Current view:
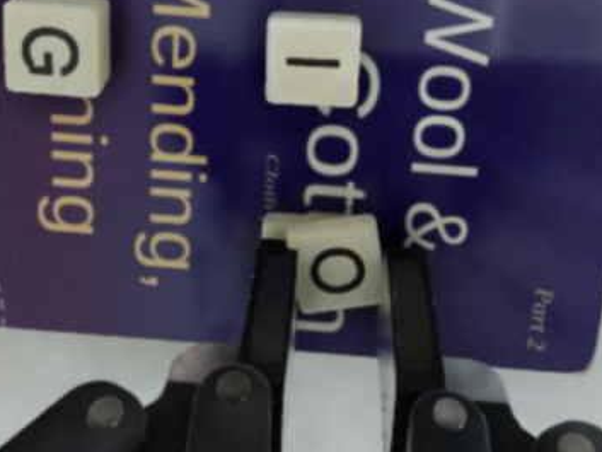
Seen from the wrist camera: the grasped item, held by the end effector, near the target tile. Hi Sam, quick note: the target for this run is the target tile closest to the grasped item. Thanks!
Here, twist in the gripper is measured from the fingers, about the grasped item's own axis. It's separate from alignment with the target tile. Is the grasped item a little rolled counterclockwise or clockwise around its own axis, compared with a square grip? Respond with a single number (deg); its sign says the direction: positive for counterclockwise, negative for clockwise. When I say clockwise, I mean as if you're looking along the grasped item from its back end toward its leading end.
14.0

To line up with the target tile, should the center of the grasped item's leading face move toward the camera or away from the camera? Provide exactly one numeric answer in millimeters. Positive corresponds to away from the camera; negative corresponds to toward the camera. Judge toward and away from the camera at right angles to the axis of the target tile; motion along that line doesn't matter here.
3.4

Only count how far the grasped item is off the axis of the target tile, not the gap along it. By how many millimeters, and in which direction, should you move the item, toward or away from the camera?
3.4 mm away from the camera

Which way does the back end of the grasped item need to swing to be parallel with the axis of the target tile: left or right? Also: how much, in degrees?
left, 0.4 degrees

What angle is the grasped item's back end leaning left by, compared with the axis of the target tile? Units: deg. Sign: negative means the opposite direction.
-0.4

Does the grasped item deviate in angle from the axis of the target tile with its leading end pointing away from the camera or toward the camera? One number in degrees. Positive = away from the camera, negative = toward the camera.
3.2

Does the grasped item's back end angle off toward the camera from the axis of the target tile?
yes

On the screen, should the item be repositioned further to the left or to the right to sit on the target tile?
It should be repositioned further to the left.

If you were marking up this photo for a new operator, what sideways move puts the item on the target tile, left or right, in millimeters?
Left, 7.4 mm

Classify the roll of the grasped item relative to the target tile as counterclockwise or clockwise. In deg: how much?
counterclockwise, 13.6 degrees

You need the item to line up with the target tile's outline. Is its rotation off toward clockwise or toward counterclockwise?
It's off toward counterclockwise.

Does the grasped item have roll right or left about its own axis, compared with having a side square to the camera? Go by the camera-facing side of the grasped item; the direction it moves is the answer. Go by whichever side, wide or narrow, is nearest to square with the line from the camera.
left
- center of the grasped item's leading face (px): (337, 258)
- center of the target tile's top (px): (303, 264)
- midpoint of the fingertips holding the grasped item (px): (340, 286)
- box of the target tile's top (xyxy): [257, 221, 350, 305]
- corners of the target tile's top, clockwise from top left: (261, 221), (350, 228), (343, 305), (257, 298)
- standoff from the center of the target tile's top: 1.9 mm
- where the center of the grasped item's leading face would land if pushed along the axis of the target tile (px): (337, 253)
